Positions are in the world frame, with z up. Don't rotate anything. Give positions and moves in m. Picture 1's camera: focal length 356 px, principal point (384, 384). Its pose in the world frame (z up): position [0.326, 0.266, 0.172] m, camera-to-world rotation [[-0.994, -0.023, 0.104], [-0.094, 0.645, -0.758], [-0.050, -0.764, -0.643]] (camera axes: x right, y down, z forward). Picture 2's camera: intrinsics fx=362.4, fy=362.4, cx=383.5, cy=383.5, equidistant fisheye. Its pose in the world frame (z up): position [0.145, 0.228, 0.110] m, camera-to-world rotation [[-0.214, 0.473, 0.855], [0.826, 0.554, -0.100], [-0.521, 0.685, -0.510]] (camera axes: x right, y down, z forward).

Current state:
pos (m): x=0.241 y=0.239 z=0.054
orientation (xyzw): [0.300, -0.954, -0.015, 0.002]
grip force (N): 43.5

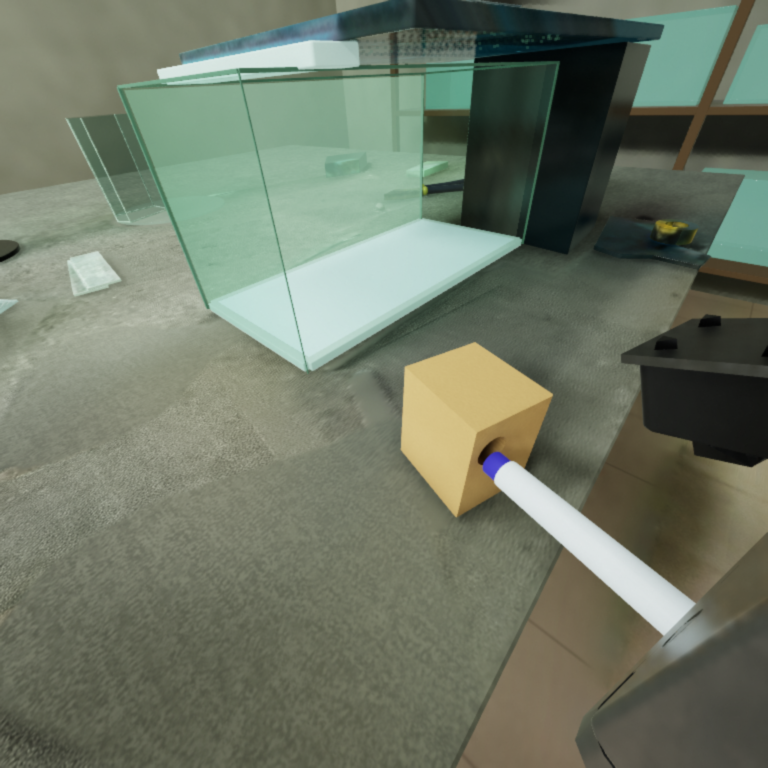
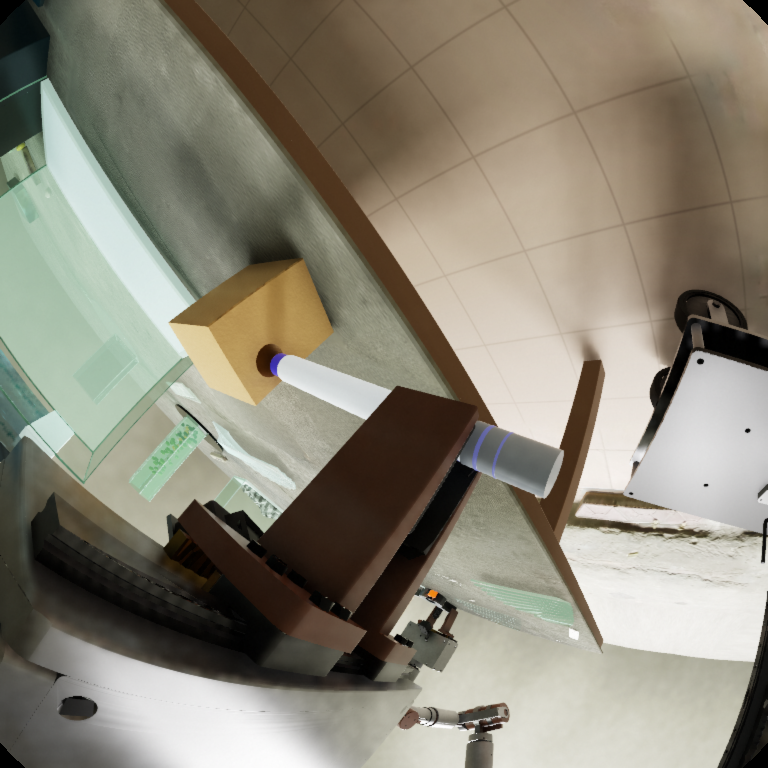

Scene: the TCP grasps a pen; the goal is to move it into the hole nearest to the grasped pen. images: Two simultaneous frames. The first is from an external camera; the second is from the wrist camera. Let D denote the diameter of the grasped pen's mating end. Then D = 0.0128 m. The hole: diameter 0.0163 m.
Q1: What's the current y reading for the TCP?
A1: 0.239
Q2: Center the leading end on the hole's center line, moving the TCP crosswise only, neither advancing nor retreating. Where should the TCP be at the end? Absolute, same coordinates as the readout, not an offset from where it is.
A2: x=0.238 y=0.237 z=0.055
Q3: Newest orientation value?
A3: [0.300, -0.954, -0.015, 0.002]
